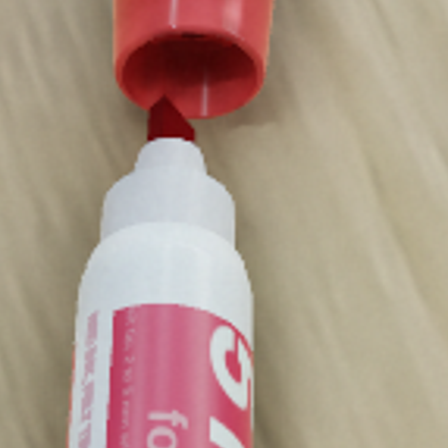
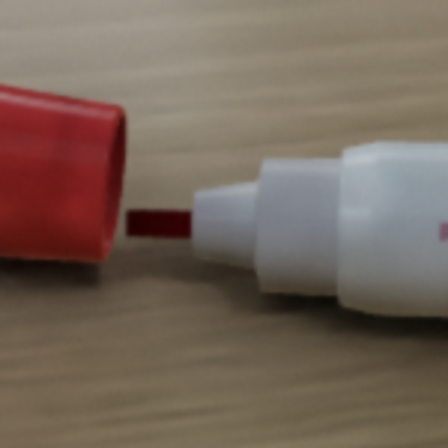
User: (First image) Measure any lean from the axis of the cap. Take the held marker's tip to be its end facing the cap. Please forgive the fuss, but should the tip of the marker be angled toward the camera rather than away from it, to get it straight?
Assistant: Yes
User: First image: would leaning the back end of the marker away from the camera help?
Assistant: yes
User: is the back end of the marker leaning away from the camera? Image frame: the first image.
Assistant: no
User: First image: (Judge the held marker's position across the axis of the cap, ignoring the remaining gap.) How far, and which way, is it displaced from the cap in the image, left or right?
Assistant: 2.1 mm left
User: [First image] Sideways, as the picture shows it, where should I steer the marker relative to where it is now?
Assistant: Further right
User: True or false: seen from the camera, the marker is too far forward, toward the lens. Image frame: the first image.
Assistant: False
